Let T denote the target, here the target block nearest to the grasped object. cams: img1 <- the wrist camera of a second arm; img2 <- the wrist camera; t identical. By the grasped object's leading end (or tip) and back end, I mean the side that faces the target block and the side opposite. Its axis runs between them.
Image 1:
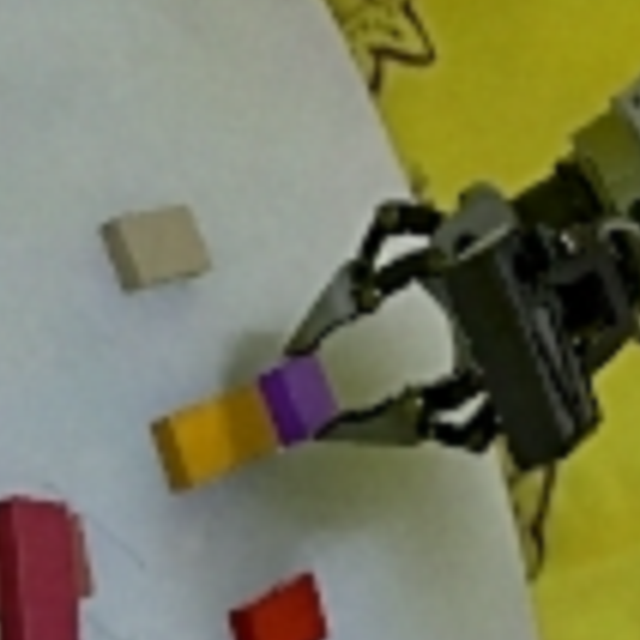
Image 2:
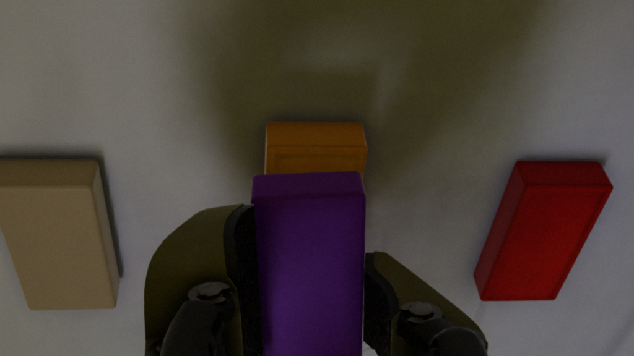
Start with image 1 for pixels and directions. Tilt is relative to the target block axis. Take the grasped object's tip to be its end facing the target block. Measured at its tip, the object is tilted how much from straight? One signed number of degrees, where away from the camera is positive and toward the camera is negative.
-12.5°
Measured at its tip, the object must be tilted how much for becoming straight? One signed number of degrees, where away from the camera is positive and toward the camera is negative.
+12.5°
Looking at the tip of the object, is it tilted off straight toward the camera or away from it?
Toward
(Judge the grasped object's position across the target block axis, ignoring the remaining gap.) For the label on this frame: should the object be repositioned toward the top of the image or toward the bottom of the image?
Bottom
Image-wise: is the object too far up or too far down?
Too far up
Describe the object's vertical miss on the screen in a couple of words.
Too far up
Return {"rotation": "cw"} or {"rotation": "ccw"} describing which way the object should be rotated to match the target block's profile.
{"rotation": "cw"}
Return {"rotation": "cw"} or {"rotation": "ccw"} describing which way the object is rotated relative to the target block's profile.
{"rotation": "ccw"}
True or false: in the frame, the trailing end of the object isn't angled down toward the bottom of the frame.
True
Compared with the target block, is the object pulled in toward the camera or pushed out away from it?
Pushed out
